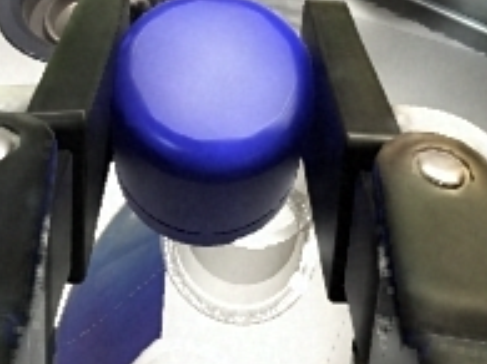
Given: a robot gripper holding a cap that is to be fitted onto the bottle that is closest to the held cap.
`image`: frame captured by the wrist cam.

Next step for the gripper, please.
Tilt the cap's back end 4° away from the viewer, pivoting on its leading end. Move the cap 7.9 mm to the right and 4.6 mm away from the viewer. Then slide it straight on.
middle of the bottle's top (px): (250, 170)
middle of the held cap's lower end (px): (206, 146)
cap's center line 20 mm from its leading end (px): (213, 72)
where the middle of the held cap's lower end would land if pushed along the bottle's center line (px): (202, 188)
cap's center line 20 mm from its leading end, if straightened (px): (214, 63)
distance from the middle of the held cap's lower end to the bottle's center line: 9.2 mm
